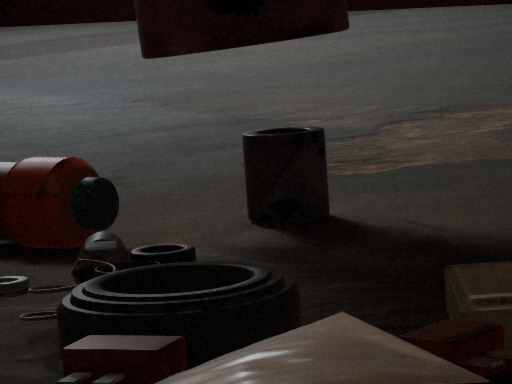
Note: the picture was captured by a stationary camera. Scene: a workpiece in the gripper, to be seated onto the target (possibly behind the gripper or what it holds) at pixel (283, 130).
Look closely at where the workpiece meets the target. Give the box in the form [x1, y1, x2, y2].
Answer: [130, 0, 410, 280]
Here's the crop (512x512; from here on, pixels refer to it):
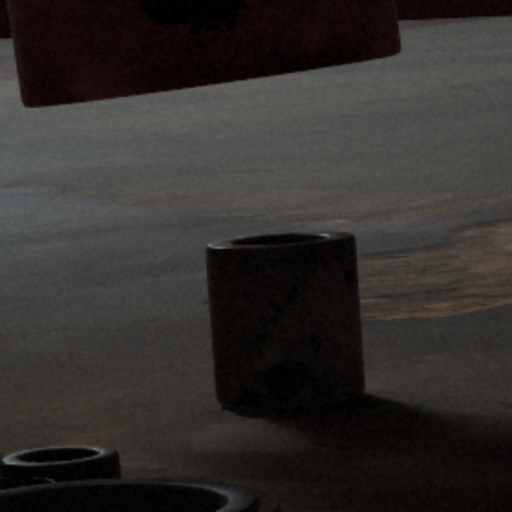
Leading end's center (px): (212, 81)
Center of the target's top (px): (279, 239)
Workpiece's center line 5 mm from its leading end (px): (208, 53)
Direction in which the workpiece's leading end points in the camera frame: [0.14, 0.98, 0.10]
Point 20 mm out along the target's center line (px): (272, 130)
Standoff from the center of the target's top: 2.97 cm
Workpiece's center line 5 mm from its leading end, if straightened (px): (210, 53)
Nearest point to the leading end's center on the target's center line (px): (268, 77)
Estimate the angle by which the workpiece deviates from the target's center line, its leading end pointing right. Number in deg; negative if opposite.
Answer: 4.2
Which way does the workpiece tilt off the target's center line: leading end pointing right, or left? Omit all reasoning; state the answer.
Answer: Right
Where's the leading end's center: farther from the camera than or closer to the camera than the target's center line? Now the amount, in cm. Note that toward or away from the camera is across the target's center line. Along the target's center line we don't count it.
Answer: Can't tell exactly from this view: probably between 1.10 cm closer and 0.40 cm farther. A closer look or another angle would help.
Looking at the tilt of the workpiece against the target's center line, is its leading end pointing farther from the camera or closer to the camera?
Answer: Closer
